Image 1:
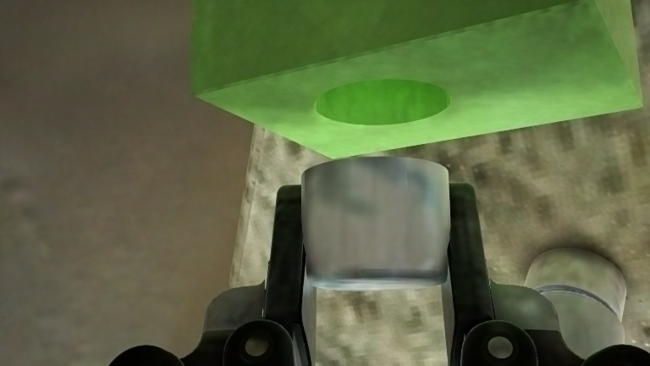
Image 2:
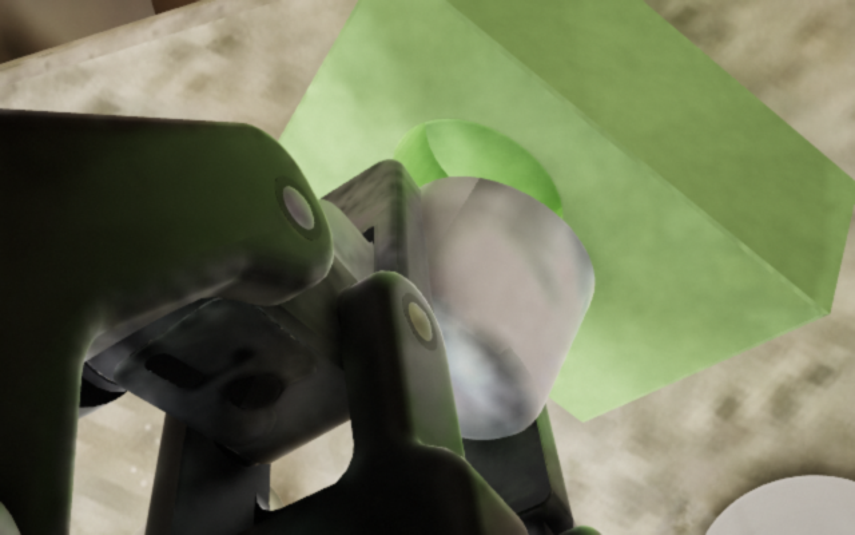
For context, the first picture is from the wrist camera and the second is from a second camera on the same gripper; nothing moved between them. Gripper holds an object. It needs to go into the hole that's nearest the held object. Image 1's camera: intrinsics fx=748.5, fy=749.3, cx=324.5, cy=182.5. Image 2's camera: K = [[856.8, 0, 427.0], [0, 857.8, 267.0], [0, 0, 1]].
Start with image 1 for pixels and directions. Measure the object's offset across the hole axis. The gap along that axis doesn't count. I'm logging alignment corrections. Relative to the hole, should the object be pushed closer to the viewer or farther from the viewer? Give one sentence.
It should be pushed farther from the viewer.
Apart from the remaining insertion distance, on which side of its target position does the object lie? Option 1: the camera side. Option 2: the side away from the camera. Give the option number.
1
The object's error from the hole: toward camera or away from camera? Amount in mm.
Toward camera, 16.5 mm.
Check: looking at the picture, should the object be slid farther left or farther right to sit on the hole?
Farther right
